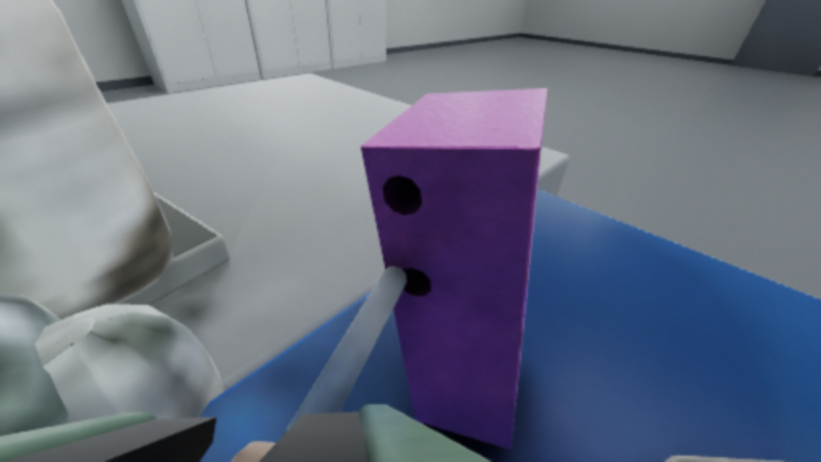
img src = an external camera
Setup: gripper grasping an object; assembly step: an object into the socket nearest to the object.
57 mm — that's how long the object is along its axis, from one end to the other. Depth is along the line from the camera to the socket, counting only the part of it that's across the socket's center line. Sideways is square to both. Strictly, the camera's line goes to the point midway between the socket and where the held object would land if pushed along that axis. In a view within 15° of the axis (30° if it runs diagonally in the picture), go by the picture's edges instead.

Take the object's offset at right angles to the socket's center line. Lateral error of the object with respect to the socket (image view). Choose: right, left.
Left
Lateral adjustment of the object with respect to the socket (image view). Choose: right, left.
Right
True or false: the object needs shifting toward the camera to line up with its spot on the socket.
False
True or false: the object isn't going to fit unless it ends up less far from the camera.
False
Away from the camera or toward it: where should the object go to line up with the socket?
Away from it
